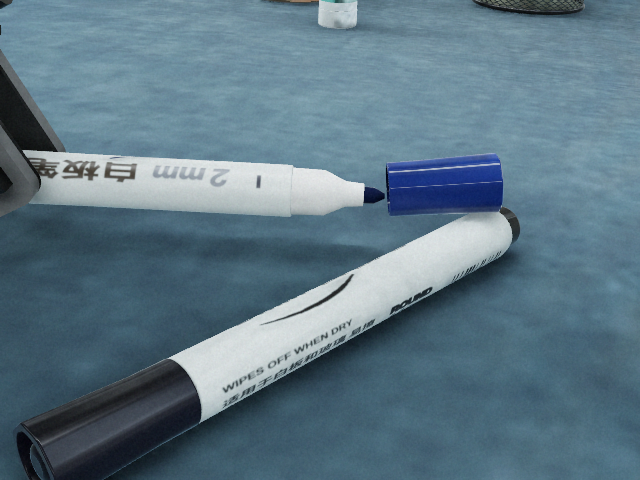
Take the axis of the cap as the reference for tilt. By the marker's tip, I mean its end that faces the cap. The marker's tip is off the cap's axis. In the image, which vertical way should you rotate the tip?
Up
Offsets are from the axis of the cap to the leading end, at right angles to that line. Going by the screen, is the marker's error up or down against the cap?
The error is down on the screen.
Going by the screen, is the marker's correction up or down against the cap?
The correction is up on the screen.
